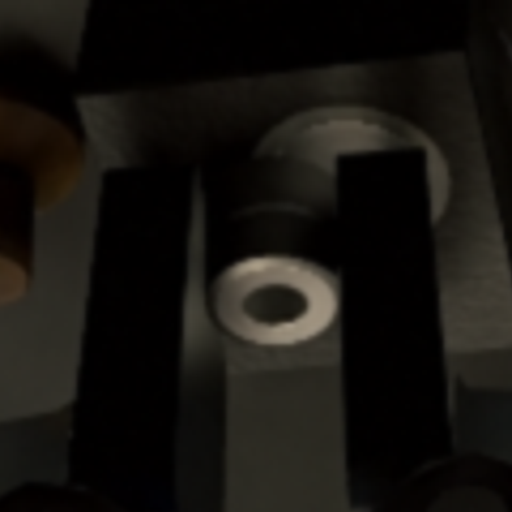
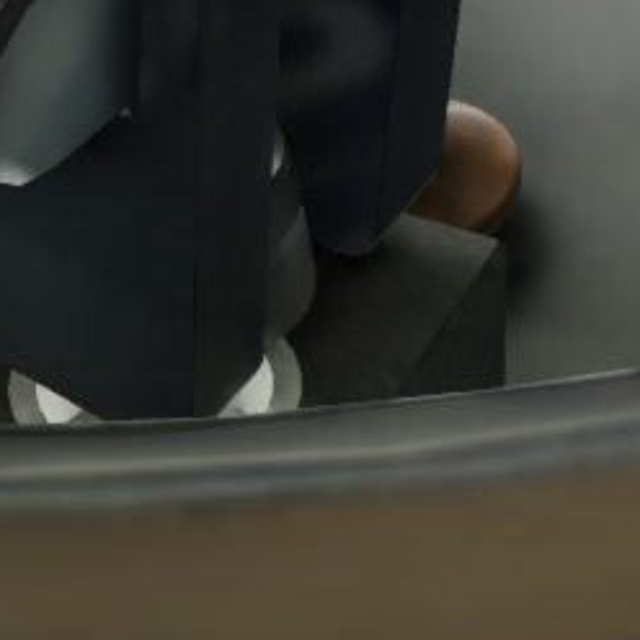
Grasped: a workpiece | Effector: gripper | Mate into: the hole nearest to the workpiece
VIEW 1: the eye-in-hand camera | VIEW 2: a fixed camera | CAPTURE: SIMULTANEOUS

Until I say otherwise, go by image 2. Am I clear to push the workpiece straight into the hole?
Not yet. Swing the workpiece's tail end 6.4° right, pivoting on its leading end. Shift the workpiece 0.0035 m left and 0.0042 m towards the camera. Then push it straight in.
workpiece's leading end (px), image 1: [274, 203]
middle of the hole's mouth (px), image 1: [348, 183]
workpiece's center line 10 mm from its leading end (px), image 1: [276, 304]
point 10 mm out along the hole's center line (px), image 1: [341, 275]
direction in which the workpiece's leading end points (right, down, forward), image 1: [0.00, -0.76, 0.65]
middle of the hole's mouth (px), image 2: [153, 383]
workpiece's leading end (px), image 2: [213, 294]
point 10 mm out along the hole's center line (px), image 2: [142, 240]
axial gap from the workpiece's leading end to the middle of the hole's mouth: 0.0024 m
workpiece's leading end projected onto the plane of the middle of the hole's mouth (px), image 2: [215, 327]
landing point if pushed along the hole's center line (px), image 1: [277, 181]
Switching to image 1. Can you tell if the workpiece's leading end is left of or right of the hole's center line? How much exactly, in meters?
left, 0.0055 m
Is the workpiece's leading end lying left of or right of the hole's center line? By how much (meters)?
left, 0.0055 m
